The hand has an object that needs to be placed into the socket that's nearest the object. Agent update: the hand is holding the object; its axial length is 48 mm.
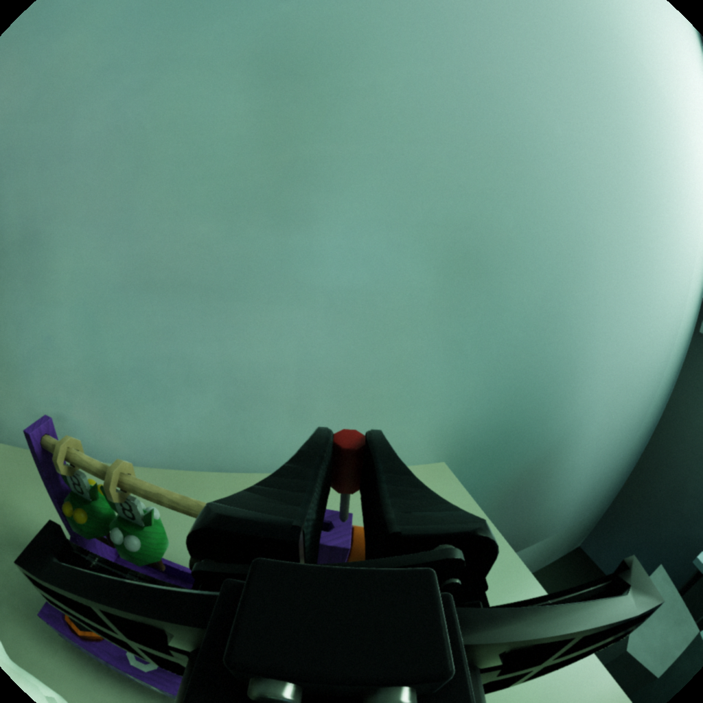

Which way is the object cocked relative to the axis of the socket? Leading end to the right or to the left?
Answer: Right

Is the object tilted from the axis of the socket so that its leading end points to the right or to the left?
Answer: Right

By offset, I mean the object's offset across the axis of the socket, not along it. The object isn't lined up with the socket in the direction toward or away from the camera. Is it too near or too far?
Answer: Too far

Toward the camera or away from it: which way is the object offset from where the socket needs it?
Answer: Away

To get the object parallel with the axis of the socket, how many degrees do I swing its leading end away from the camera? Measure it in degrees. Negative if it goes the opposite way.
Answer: -2

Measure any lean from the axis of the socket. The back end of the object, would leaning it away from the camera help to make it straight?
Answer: Yes
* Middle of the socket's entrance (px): [325, 525]
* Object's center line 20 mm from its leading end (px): [345, 491]
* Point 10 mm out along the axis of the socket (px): [328, 512]
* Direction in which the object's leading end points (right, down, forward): [-0.06, 0.93, 0.36]
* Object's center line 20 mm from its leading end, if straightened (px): [351, 490]
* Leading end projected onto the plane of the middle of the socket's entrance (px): [342, 525]
